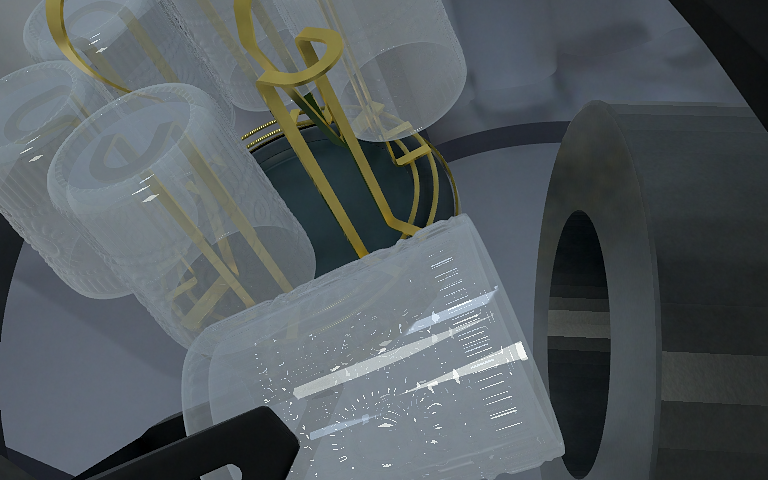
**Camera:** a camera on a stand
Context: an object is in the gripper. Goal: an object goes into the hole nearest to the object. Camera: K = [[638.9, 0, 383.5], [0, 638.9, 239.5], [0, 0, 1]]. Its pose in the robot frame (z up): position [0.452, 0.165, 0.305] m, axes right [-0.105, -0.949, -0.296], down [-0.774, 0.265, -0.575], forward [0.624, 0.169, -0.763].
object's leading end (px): (513, 328)
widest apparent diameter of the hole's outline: 269 px
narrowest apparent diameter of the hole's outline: 63 px
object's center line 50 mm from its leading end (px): (364, 385)
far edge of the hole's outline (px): (547, 338)
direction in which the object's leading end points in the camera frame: [0.92, -0.37, -0.08]
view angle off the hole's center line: 77°
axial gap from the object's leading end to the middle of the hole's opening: 19.5 mm
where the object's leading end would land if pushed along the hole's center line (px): (576, 331)
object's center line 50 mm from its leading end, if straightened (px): (353, 321)
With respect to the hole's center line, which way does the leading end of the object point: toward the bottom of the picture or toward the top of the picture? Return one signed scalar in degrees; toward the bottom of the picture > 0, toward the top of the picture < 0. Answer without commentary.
-23
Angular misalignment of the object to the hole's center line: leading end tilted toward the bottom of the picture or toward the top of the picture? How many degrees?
up, 23°
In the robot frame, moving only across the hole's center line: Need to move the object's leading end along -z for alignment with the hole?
yes
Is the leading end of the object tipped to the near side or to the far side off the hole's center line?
near side
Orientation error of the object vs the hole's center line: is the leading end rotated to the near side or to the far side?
near side
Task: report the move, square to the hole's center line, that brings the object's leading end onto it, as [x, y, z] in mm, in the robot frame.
[0.4, 1.6, -6.0]
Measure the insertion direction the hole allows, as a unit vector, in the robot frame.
[-0.17, -0.95, -0.27]
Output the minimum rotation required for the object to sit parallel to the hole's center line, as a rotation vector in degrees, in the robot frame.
[16, 2, -18]
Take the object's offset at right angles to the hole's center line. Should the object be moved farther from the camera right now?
Yes
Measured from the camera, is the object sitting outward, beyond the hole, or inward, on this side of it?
Inward
